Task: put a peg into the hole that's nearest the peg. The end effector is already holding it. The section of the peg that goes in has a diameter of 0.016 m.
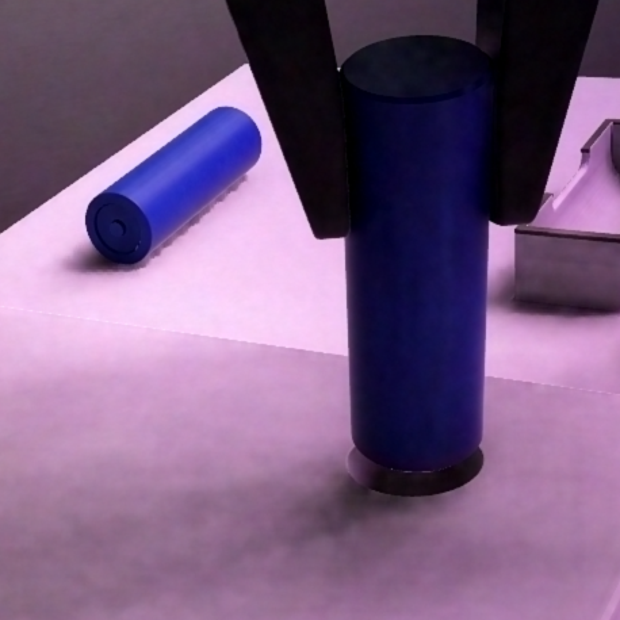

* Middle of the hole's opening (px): (414, 459)
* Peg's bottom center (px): (416, 433)
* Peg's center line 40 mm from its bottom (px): (414, 145)
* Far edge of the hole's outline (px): (412, 425)
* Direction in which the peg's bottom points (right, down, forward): [0.13, 0.80, 0.59]
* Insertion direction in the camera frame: [0.14, 0.87, 0.47]
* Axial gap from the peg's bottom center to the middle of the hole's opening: 5.1 mm
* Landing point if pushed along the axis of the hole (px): (418, 469)
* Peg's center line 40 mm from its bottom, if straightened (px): (402, 125)

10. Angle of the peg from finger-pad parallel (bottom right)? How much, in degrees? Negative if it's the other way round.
0

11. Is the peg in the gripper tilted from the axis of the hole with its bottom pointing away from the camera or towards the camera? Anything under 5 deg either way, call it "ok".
Away

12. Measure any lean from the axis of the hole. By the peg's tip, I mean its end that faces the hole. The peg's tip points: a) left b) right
a

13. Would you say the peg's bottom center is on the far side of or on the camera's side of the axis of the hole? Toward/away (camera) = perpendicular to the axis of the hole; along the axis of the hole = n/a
Camera's side
